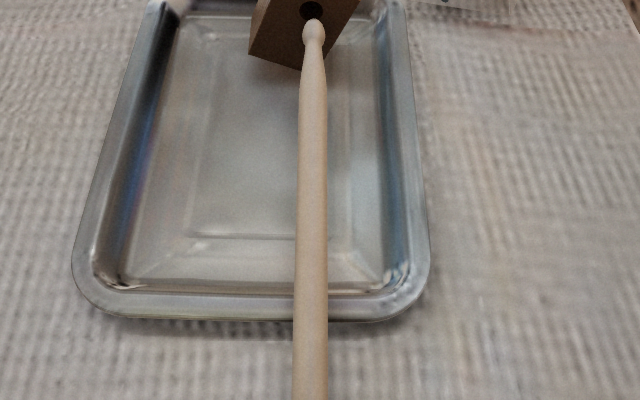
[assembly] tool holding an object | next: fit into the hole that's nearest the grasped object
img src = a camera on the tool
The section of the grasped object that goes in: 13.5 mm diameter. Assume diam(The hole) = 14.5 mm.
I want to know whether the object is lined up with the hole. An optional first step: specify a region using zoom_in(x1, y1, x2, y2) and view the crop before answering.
zoom_in(230, 0, 360, 130)
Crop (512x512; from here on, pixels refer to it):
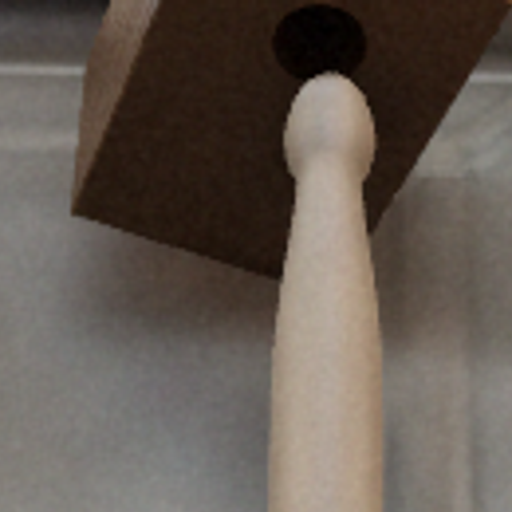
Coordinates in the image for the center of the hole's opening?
(319, 44)
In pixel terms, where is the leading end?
(330, 85)
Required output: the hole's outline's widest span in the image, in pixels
94
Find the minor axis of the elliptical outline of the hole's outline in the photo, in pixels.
79
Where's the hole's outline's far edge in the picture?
(319, 83)
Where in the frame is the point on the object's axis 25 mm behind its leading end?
(329, 216)
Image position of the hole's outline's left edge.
(272, 44)
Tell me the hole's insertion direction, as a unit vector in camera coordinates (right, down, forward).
[0.00, -0.88, 0.47]
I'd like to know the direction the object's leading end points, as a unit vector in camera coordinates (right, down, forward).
[0.00, -0.92, 0.39]
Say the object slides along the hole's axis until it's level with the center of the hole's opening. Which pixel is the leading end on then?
(330, 46)
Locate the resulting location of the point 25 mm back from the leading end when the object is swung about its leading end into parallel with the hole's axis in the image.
(329, 204)
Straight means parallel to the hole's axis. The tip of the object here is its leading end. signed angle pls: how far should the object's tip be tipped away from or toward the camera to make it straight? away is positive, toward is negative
+5°
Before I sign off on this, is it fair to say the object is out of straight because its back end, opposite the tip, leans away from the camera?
Yes
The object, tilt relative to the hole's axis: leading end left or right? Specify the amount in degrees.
0°
